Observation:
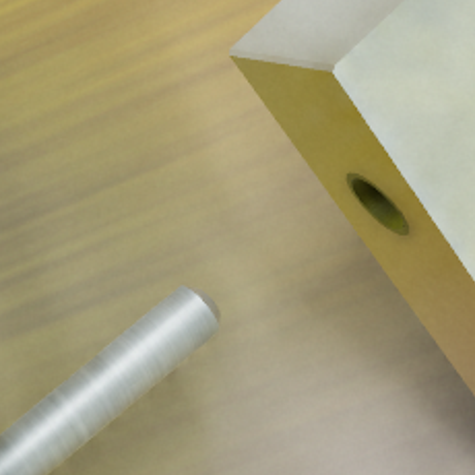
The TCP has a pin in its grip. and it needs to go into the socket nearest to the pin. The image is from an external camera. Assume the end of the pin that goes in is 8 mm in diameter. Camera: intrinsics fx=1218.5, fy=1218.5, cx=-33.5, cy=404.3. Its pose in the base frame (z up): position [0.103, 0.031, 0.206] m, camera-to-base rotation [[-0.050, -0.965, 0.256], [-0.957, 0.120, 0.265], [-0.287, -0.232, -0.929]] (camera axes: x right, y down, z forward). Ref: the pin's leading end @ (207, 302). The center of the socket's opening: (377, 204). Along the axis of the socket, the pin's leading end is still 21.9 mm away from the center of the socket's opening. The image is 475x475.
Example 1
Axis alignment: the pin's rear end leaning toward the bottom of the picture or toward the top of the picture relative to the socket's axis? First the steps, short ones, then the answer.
Leading end at (207, 302)
30 mm back along its center line: (34, 445)
If it were straight, that would be at (42, 456)
The difference has a component of 12.5 px toward the top of the picture
At about 7.57 px/mm, that's 12.5 / 7.57 = 1.7 mm
Its rear end leans asin(1.7 / 30) = 3° that way, so its leading end points toward the bottom of the picture
So: up
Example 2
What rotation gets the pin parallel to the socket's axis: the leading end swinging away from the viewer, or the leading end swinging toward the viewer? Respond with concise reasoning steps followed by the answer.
If it were straight, the pin would be seen about 82° from end-on
It's seen about 74° from end-on
Its rear end leans 82 - 74 = 8° toward the viewer, so its leading end points away from the viewer
So: toward
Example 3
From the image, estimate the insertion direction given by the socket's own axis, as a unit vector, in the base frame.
[0.61, -0.79, 0.00]
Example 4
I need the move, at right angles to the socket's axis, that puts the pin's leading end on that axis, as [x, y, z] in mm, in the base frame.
[-6.4, -4.9, 7.6]
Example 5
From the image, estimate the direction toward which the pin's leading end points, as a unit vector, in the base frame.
[0.59, -0.79, -0.15]
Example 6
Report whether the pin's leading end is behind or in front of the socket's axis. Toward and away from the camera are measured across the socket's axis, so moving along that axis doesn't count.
behind
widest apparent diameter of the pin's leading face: 60 px
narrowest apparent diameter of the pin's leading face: 17 px
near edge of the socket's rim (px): (385, 197)
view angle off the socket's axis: 73°
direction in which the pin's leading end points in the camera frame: [0.77, -0.63, 0.08]
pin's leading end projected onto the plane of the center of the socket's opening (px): (330, 187)
